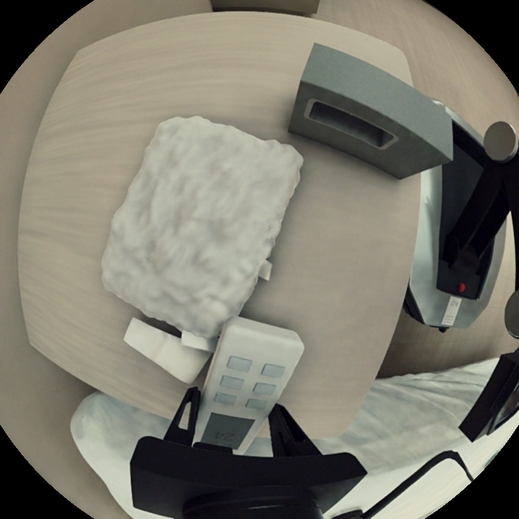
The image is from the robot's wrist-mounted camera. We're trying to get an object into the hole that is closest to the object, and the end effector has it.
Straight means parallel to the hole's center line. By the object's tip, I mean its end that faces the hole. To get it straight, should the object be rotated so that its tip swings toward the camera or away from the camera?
Toward the camera

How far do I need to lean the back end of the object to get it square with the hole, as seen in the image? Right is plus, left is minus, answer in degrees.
2°

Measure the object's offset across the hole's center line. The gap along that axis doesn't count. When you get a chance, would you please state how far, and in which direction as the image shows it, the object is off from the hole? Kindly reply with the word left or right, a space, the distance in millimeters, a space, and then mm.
left 12.6 mm

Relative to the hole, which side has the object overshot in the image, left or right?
Left

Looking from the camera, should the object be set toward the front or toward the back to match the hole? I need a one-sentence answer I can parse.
It should be set toward the front.
